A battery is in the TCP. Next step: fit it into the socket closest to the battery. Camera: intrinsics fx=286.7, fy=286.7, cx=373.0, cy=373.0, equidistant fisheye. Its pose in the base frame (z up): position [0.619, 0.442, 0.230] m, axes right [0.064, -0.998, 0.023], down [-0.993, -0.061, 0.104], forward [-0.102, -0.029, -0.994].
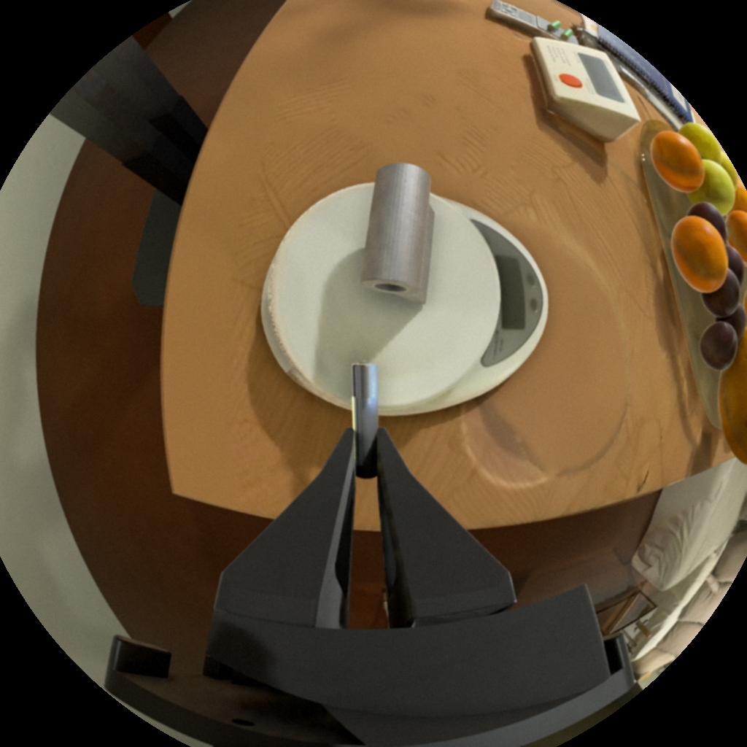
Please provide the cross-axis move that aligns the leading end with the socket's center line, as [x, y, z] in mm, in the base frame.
[-0.4, -5.7, 6.1]
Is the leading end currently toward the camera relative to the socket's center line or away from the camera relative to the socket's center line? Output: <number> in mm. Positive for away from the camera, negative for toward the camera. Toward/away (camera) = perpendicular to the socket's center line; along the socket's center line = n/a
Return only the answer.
6
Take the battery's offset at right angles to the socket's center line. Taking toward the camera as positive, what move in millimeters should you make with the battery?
6 mm
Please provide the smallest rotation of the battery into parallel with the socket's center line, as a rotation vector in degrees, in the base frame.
[0, 0, -8]
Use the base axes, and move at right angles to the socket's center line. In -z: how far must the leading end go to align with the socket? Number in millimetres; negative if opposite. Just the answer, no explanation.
-6
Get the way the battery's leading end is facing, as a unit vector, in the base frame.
[1.00, 0.07, 0.00]
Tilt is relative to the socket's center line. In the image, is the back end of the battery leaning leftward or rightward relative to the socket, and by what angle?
Rightward, 8°
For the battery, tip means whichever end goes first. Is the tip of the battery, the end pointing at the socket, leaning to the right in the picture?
No
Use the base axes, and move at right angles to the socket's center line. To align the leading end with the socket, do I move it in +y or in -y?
-y
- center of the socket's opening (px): (390, 287)
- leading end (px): (364, 360)
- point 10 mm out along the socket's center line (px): (386, 316)
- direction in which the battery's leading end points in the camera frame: [-0.01, -0.99, -0.10]
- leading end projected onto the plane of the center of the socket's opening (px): (373, 288)
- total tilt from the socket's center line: 8 deg
